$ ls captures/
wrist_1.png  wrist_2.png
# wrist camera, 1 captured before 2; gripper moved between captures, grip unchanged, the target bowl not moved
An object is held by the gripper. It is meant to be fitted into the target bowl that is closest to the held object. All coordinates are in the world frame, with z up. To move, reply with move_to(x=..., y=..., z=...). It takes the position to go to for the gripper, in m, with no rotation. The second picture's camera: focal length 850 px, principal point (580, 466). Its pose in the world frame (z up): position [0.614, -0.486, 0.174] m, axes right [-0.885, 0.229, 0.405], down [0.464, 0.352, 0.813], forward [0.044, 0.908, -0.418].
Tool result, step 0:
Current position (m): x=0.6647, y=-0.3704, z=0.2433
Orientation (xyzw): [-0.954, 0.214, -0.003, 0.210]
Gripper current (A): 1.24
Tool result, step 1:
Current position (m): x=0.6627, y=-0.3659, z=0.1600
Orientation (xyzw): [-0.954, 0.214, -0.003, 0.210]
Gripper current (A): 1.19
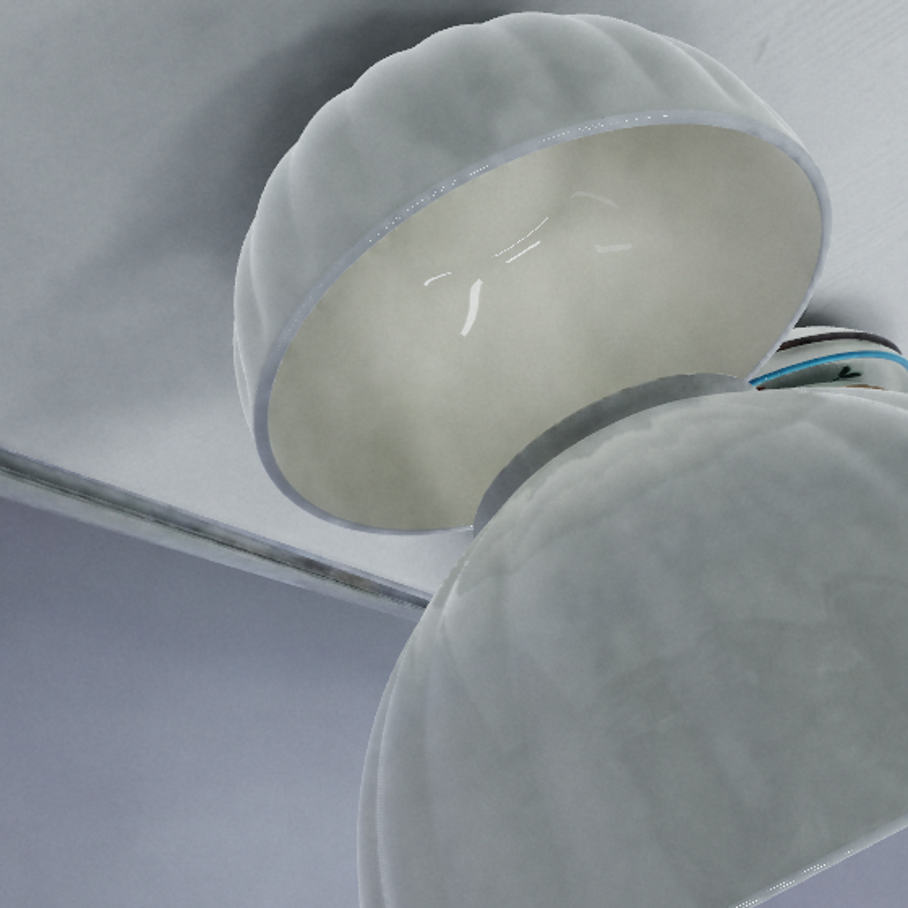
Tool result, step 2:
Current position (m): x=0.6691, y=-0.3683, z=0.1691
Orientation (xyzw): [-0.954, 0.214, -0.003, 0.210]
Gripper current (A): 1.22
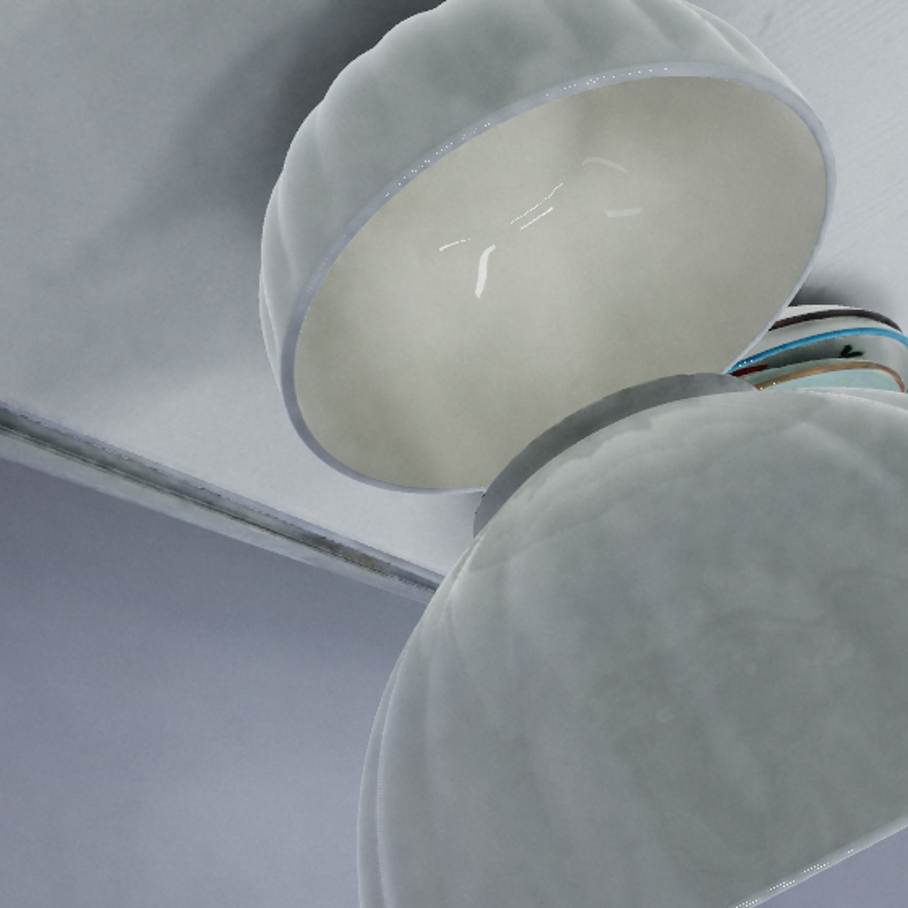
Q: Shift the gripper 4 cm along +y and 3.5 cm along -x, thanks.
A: move_to(x=0.6341, y=-0.3283, z=0.1691)
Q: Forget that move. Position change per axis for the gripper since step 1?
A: x=0.0064, y=-0.0024, z=0.0091
